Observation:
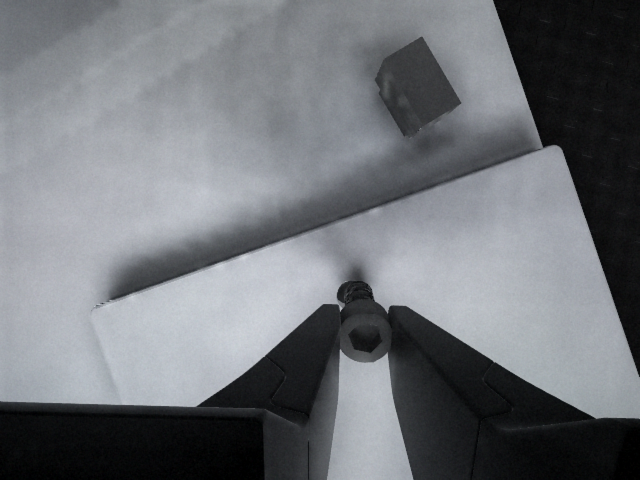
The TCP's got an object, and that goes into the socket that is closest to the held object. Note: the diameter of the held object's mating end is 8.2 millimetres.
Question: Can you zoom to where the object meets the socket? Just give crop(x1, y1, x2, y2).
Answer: crop(310, 270, 420, 380)
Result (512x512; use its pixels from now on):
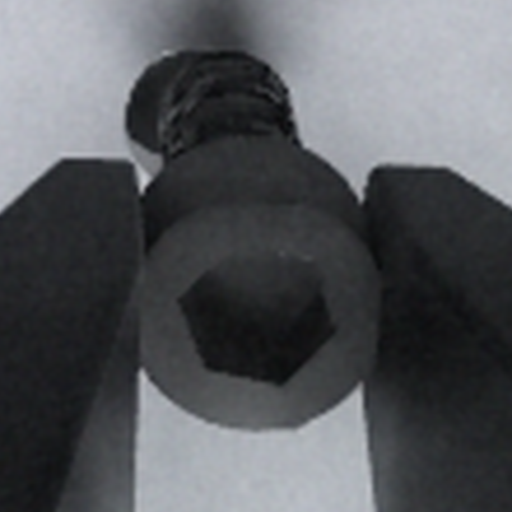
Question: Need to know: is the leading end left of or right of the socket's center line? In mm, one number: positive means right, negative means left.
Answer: 1.3
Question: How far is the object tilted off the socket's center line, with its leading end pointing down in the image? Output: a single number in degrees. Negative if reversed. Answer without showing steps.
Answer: -13
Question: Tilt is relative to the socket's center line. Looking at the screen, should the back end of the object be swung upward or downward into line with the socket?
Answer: upward
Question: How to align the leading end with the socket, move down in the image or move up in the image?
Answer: Down
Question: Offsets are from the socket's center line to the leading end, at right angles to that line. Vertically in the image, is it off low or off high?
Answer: High
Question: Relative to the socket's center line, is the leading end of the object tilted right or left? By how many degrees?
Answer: Right, 3°
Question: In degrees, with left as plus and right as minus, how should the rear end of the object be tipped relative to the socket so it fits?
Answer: -3°
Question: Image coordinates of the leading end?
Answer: (224, 111)
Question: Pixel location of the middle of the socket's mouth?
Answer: (195, 119)
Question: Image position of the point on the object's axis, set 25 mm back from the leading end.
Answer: (253, 287)
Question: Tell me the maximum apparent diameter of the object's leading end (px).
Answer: 135 px
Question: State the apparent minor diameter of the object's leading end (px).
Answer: 124 px
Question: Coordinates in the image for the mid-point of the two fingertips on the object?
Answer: (220, 259)
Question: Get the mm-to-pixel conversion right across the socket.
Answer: 15.5
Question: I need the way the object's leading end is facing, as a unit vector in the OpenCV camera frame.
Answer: [0.03, -0.23, 0.97]
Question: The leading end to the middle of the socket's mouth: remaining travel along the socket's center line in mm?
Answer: Can't tell exactly from nearly end-on: about 0 to 15 mm. A look from the side would settle it.
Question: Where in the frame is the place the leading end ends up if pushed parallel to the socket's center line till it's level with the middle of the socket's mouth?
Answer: (215, 101)
